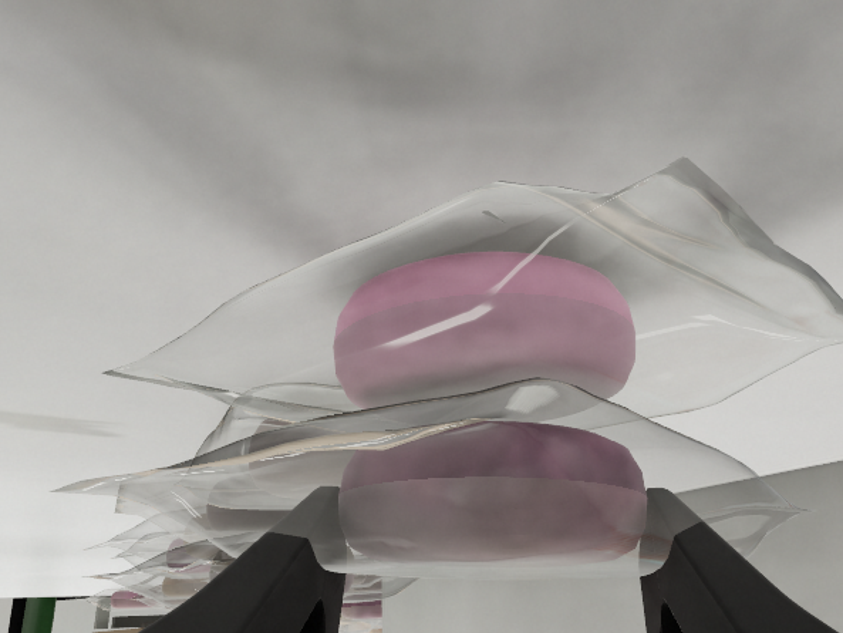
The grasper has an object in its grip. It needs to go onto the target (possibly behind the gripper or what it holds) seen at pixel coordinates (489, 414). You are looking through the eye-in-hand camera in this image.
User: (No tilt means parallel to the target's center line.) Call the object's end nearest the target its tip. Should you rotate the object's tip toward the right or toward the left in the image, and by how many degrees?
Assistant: Toward the left, 3°

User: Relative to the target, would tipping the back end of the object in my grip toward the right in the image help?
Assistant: Yes

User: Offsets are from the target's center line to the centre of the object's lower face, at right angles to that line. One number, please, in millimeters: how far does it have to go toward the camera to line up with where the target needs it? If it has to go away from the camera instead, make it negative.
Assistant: +7 mm

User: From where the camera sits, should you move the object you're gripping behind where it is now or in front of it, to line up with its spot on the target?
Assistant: In front

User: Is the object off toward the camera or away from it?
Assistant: away
